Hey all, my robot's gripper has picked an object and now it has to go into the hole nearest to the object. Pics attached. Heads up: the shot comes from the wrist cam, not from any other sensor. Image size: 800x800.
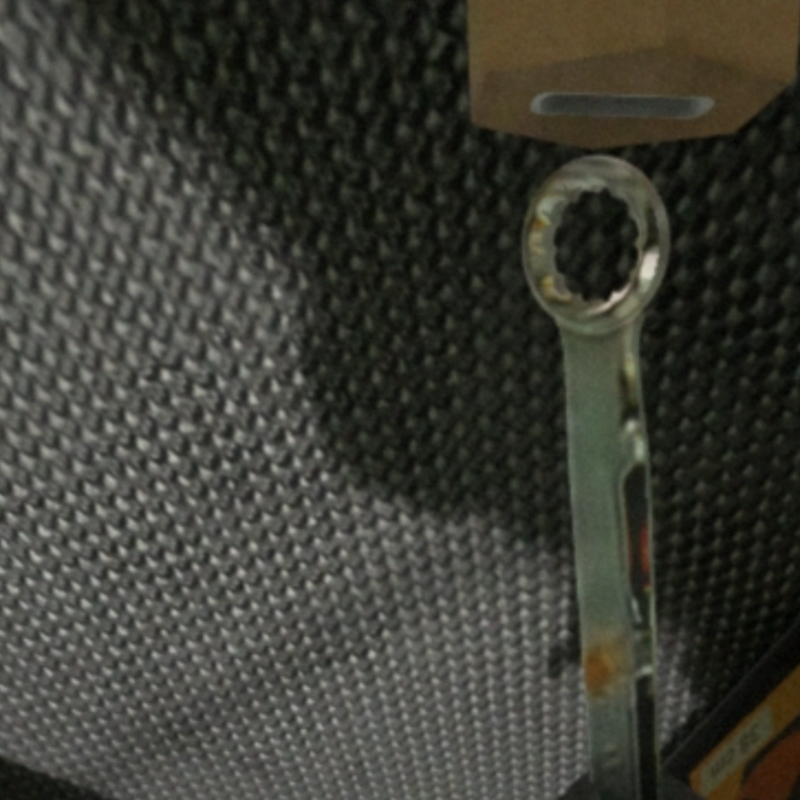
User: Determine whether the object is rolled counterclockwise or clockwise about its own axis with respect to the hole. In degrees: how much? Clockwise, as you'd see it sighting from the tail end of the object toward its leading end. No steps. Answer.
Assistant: 29.1° counterclockwise

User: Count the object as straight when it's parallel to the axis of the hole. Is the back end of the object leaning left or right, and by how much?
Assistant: Right, 3.4°

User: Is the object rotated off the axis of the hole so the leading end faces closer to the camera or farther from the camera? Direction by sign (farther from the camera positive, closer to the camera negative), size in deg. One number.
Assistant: -7.2

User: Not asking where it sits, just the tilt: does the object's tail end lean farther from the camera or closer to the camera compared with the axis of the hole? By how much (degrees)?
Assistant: 7.2° farther
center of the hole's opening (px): [621, 106]
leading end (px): [591, 156]
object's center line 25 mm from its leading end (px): [600, 417]
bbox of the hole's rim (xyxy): [539, 94, 705, 117]
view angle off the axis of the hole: 76.0°
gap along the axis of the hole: 4.1 mm
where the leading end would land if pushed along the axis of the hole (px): [592, 107]
